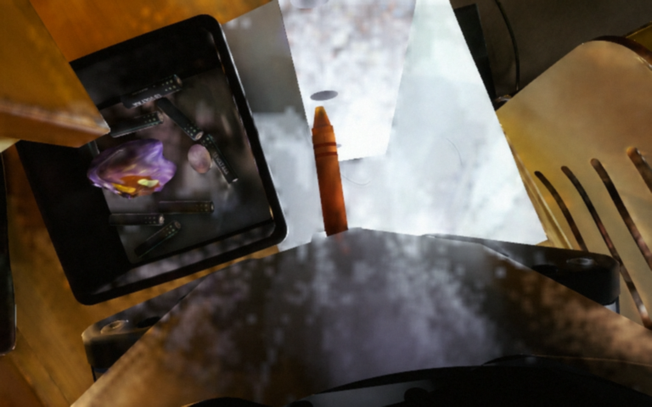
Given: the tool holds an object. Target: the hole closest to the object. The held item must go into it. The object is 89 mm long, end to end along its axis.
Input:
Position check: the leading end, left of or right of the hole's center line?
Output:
left

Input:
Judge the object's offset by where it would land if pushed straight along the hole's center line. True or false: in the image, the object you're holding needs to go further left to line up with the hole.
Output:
False

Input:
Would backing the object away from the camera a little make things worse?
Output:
Yes

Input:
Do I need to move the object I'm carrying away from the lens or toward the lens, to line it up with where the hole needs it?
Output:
I need to move it toward the lens.

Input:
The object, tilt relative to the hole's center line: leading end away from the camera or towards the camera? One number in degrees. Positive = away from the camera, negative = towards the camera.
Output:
-14

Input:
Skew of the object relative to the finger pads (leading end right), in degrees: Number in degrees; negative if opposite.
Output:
0

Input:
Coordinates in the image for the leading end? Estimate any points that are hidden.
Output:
(319, 106)

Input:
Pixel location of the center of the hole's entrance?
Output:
(324, 95)

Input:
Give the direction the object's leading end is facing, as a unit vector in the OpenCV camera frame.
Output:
[-0.14, -0.99, 0.07]

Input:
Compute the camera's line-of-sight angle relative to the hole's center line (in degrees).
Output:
56

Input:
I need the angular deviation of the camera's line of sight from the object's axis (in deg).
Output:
71

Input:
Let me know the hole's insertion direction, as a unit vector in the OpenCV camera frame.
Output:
[-0.13, -0.94, 0.30]

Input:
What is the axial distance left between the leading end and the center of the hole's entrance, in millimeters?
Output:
3

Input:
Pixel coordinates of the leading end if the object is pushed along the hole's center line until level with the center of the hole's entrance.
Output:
(318, 100)

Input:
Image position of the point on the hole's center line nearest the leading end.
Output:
(325, 101)

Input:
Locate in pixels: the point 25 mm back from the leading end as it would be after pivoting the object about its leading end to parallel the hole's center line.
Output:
(325, 151)
